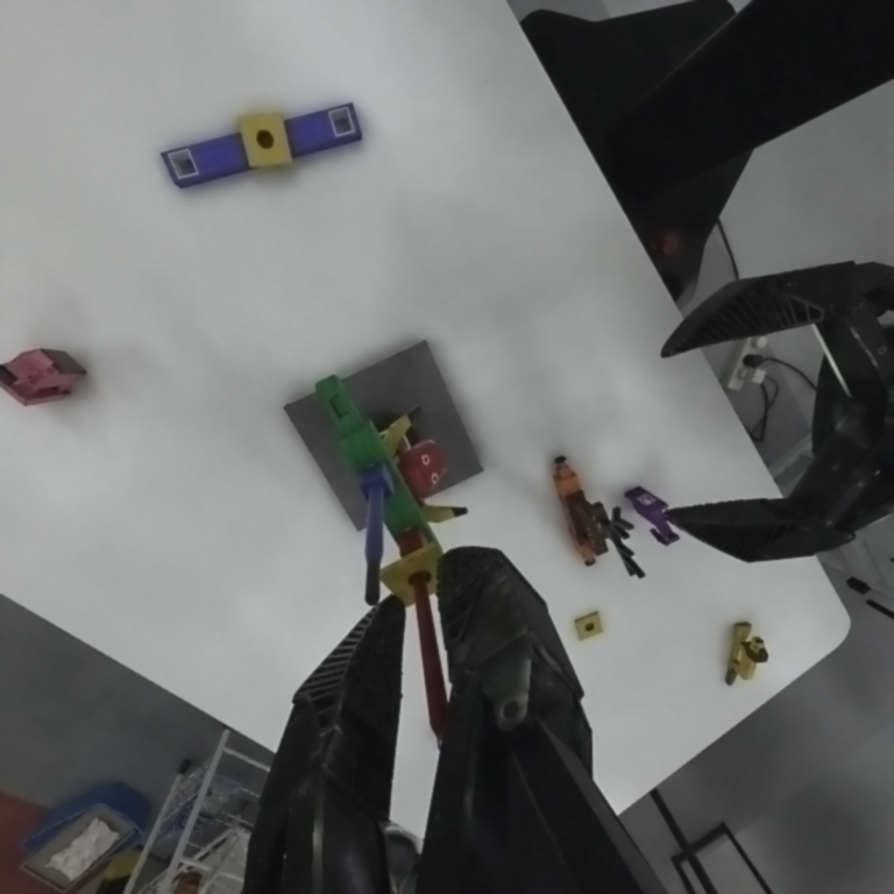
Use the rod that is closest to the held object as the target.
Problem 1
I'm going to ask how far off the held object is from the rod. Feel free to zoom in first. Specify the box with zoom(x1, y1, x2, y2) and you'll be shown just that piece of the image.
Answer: zoom(310, 490, 460, 640)
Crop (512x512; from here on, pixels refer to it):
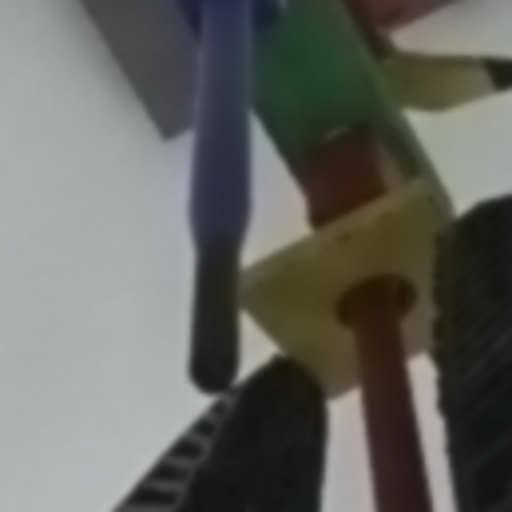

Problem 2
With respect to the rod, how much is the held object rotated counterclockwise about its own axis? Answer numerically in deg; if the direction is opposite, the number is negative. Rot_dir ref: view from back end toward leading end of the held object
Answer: 1

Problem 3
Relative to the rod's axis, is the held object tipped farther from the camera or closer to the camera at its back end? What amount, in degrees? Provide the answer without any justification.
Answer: Farther, 16°

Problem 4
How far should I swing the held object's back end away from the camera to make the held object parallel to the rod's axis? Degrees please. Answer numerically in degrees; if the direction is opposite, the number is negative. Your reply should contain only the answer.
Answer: -16

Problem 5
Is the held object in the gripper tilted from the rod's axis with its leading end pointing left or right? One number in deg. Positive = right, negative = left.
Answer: -5

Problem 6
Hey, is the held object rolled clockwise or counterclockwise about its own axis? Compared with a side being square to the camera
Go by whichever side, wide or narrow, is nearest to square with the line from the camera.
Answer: Counterclockwise
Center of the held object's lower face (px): (371, 283)
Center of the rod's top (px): (362, 233)
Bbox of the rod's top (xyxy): [303, 180, 420, 286]
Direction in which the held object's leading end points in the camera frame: [-0.27, -0.52, 0.81]
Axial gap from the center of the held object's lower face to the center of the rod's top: 11.6 mm
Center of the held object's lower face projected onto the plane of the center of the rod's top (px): (363, 235)
